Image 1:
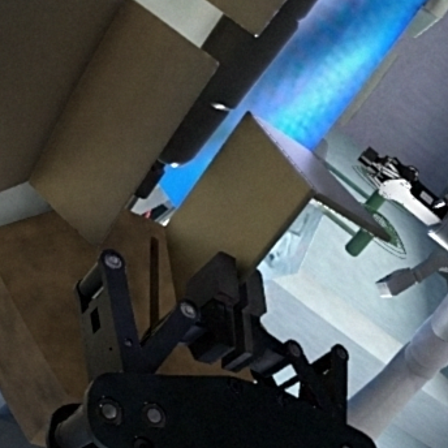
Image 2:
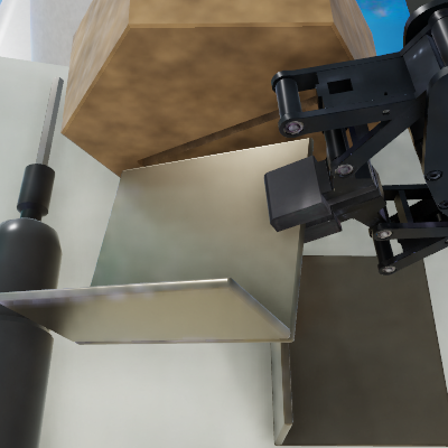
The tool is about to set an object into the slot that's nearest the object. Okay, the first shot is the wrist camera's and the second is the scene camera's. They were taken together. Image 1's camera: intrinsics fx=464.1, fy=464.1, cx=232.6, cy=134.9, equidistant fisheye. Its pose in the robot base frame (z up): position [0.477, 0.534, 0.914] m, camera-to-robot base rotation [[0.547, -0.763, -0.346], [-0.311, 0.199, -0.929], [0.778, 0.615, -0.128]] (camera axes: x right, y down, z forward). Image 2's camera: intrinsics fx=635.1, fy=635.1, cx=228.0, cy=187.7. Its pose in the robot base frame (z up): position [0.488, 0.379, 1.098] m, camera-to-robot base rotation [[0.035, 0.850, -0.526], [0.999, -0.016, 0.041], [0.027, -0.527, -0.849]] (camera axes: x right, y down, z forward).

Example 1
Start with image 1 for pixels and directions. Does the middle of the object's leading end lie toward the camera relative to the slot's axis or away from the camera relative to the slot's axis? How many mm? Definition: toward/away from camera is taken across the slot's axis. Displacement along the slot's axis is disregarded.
away, 6.6 mm

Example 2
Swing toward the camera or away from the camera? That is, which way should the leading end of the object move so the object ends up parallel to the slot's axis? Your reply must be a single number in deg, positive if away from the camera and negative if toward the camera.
11
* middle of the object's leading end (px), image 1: (173, 278)
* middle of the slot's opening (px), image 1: (154, 301)
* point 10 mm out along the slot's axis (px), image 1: (165, 287)
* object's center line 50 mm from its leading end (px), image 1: (244, 184)
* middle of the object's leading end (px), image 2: (211, 156)
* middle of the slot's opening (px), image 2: (228, 131)
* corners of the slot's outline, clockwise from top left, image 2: (135, 161), (327, 91), (332, 98), (142, 166)
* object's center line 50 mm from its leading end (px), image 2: (185, 283)
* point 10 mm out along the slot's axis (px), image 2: (229, 153)
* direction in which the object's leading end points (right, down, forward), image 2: [0.15, -0.85, 0.50]
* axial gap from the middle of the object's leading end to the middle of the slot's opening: 11.0 mm
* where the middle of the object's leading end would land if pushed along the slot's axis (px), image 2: (210, 131)
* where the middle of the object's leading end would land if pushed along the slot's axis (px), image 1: (161, 293)

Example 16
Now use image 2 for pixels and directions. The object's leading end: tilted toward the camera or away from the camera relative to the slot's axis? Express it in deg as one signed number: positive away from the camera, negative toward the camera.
-1

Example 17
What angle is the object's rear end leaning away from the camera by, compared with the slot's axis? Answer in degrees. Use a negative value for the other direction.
1

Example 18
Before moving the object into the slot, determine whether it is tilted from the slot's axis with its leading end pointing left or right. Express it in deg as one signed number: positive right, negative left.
11

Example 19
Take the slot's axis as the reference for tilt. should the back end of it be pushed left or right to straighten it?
right
